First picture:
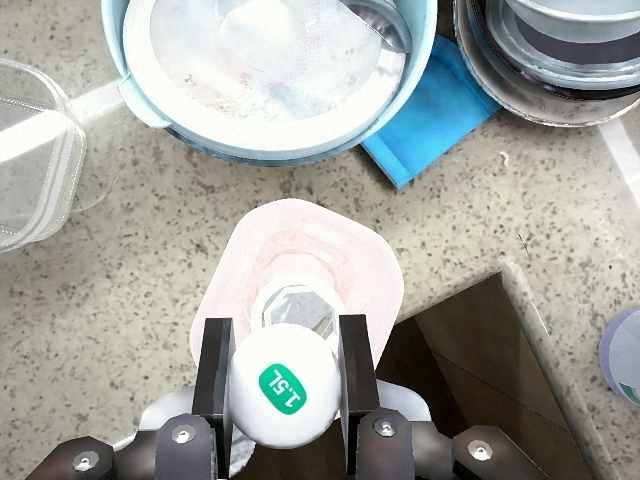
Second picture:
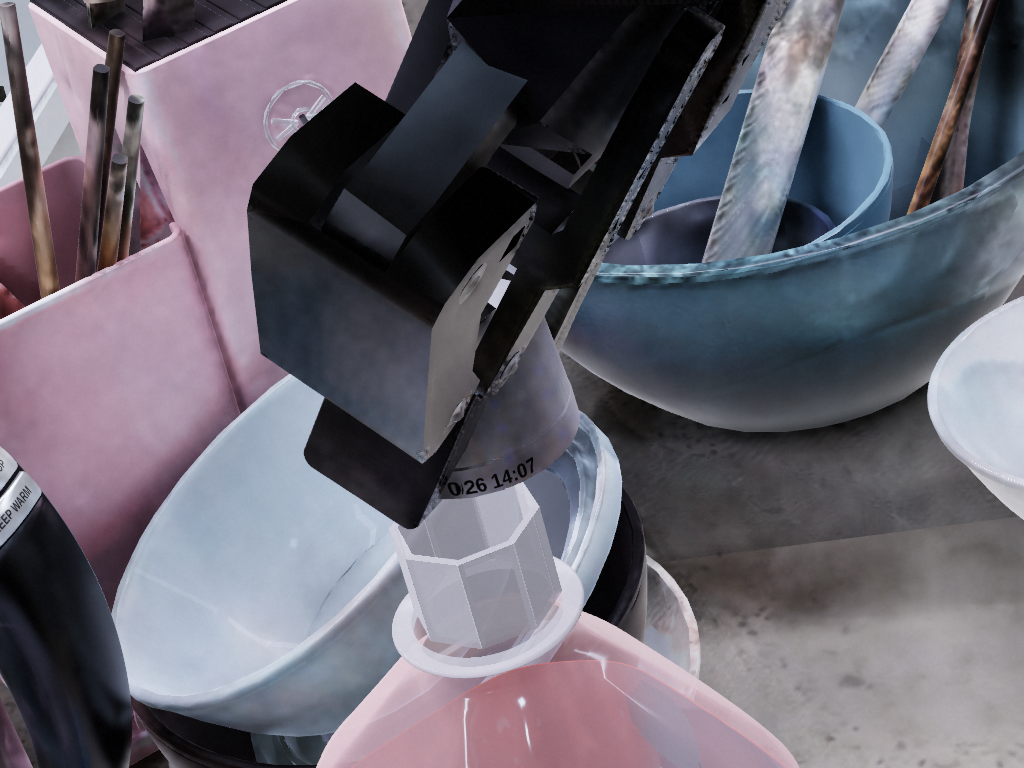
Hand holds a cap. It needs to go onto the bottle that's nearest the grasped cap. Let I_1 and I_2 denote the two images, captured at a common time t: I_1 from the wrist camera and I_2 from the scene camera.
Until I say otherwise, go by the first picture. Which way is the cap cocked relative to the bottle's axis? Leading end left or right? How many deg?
0°

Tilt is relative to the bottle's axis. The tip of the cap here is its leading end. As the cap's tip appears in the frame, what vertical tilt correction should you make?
Tip tilted up

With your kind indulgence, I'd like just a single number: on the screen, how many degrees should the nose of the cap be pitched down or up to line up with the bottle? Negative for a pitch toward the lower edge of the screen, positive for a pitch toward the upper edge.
+2°

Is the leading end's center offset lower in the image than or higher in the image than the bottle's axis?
lower

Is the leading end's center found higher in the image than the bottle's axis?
no

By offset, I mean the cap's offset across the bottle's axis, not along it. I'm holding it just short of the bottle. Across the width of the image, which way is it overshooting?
To the left.
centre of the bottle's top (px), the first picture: [302, 325]
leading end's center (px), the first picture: [284, 379]
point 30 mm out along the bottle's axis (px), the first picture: [304, 334]
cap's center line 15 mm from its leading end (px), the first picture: [283, 386]
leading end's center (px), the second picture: [483, 440]
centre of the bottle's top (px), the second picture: [463, 517]
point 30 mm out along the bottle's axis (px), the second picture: [420, 369]
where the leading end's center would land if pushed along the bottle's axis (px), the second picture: [513, 550]
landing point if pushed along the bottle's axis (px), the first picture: [285, 367]
